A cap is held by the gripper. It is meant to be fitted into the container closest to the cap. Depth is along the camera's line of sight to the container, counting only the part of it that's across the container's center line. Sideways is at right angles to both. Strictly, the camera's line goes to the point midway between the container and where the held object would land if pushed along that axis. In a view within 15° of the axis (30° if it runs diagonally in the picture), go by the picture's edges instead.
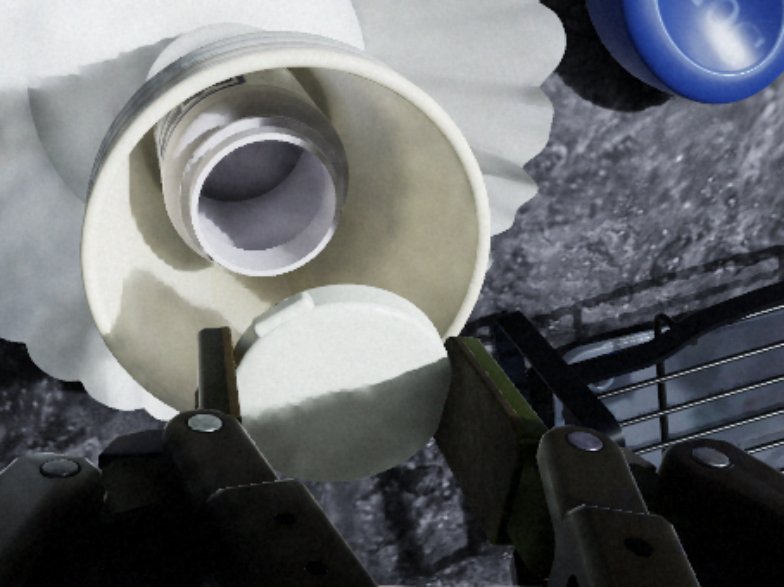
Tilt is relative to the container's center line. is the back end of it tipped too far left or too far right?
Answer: left
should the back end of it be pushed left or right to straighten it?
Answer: right
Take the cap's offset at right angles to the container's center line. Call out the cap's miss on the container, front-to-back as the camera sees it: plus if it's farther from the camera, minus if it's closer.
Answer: +19 mm
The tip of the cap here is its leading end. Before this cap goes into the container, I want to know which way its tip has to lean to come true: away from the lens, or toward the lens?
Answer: Away from the lens
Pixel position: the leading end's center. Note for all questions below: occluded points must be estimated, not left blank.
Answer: [335, 376]
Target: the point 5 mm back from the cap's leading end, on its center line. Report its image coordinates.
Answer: [339, 392]
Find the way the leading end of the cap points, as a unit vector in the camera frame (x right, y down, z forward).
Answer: [-0.06, -0.55, 0.83]
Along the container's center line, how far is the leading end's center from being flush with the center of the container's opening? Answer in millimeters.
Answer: 18 mm
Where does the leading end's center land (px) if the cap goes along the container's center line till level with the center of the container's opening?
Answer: [319, 336]
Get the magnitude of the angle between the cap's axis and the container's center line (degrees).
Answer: 8
